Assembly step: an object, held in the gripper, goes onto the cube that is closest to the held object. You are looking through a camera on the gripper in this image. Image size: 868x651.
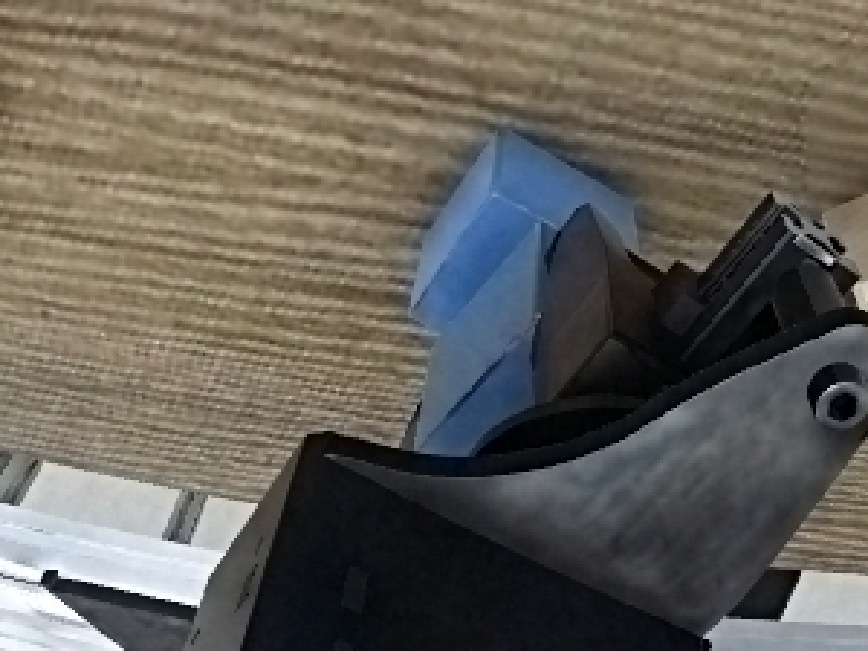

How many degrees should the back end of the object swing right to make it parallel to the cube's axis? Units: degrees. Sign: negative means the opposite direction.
1

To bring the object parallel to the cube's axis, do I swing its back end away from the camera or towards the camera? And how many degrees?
away, 1°

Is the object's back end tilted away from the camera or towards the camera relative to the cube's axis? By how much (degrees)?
towards, 1°

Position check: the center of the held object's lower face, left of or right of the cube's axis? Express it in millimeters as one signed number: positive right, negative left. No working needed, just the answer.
5.3

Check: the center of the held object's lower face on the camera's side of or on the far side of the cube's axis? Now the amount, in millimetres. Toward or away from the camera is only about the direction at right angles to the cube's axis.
far side, 0.1 mm

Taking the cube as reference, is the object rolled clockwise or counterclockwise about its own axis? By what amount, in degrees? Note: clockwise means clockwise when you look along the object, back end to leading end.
clockwise, 6°

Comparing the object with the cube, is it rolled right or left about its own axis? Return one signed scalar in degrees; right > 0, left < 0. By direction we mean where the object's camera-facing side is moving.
6
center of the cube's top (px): [523, 297]
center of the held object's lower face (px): [554, 332]
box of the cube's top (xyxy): [404, 187, 646, 394]
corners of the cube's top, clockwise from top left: [491, 187], [646, 275], [552, 394], [404, 317]
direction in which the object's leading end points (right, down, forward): [0.00, -0.42, 0.91]
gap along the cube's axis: 10.7 mm
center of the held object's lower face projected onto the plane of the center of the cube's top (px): [554, 298]
